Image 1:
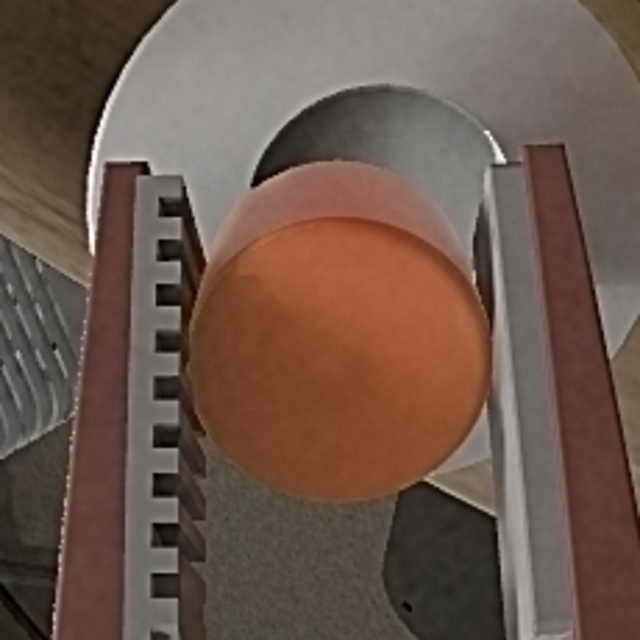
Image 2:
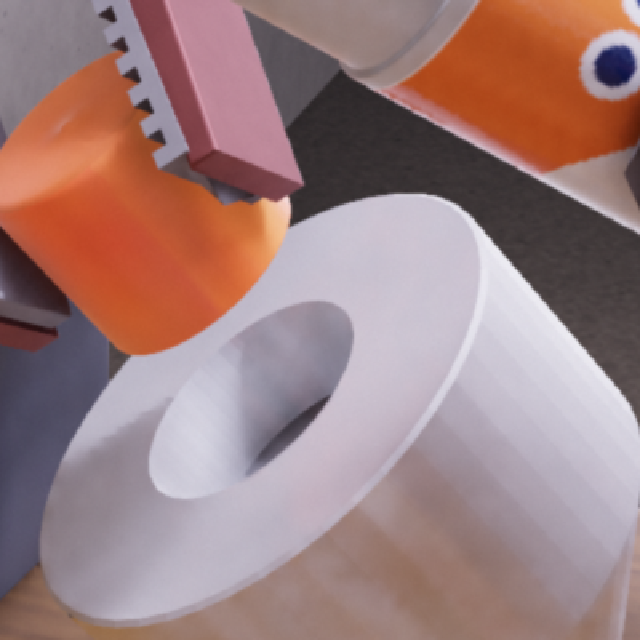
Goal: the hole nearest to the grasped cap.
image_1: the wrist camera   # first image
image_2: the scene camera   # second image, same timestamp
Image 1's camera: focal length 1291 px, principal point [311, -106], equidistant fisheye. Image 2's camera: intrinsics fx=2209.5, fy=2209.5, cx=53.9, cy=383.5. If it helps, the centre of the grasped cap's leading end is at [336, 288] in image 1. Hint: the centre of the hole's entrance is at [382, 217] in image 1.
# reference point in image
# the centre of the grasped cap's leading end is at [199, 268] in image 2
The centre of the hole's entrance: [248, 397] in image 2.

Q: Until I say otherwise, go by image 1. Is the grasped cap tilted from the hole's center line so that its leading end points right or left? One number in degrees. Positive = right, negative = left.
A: 0
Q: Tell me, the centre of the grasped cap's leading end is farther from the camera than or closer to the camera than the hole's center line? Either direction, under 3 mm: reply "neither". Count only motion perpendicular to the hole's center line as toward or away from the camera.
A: neither
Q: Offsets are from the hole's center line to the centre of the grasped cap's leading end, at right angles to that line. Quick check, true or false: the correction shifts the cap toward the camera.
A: True
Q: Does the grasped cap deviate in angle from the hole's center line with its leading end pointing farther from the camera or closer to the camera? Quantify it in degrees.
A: farther, 1°
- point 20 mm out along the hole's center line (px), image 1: [393, 267]
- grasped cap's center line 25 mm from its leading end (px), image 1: [339, 371]
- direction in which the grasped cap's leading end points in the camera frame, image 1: [0.01, 0.01, 1.00]
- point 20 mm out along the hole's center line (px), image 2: [145, 289]
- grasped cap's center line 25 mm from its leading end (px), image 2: [64, 125]
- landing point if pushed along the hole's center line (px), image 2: [286, 361]
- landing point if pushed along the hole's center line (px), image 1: [333, 243]
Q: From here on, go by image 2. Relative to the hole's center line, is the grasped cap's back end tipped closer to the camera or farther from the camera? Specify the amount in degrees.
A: closer, 1°
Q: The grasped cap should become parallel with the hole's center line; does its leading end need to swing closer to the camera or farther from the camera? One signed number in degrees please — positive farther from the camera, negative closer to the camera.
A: -1
